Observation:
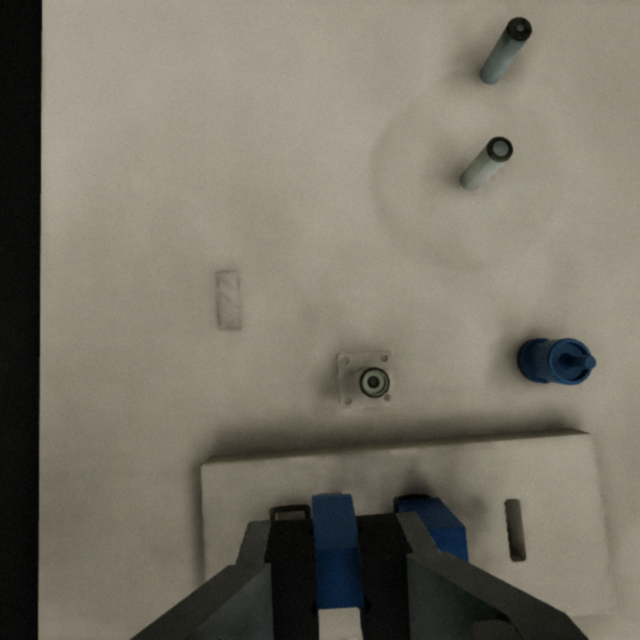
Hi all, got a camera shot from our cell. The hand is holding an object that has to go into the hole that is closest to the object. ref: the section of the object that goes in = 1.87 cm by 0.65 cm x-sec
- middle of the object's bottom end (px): (331, 532)
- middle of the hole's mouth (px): (291, 549)
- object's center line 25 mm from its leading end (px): (338, 574)
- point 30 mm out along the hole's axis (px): (285, 630)
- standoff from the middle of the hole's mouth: 9.8 mm
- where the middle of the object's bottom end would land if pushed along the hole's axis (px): (329, 515)
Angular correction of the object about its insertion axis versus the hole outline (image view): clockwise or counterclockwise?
counterclockwise
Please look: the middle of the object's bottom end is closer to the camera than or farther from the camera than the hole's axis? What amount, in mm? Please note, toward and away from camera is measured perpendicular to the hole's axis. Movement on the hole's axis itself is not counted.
closer, 8.7 mm
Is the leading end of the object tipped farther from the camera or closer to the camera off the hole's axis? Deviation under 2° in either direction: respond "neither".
farther
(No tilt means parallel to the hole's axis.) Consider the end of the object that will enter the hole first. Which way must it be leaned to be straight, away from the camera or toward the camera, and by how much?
Toward the camera, 9°
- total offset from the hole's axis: 13.9 mm
